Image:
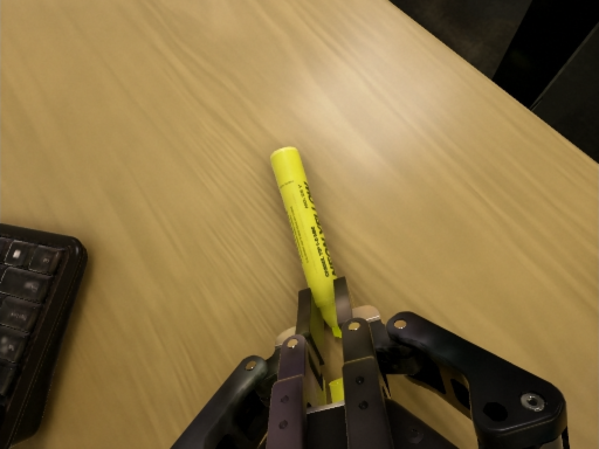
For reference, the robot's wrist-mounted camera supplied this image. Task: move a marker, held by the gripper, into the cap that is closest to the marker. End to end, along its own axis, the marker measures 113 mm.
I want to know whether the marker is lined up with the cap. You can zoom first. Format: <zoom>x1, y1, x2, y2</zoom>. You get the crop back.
<zoom>270, 250, 420, 400</zoom>
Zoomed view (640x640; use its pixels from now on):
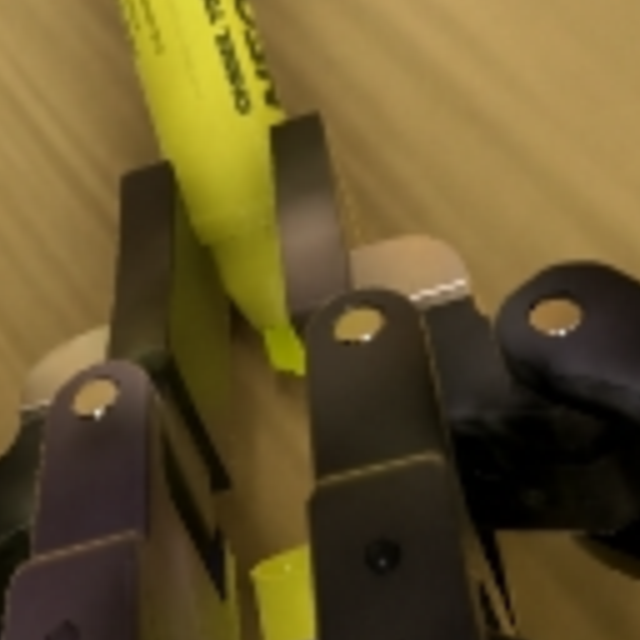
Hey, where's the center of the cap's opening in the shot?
(309, 557)
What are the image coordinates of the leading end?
(305, 378)
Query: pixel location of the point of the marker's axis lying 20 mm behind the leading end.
(257, 223)
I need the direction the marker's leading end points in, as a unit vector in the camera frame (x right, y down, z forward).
[0.28, 0.94, -0.20]
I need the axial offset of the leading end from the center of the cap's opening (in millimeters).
19.9
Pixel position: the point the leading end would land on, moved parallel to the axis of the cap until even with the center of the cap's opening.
(351, 543)
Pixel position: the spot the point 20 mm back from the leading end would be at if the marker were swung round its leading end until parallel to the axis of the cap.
(261, 222)
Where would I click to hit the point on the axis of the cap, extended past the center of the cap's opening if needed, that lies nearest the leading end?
(264, 391)
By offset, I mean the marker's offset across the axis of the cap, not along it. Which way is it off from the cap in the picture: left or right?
Right
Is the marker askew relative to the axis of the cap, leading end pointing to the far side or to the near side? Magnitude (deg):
4 deg to the far side
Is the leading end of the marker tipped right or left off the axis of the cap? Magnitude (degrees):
1 deg right
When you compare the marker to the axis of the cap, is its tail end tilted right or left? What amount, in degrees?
1 deg left
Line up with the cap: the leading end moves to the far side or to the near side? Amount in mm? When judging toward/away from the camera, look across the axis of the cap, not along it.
Unclear from this view: probably between 8.0 mm to the near side and 4.0 mm to the far side. I'd look again from closer, or from another side.
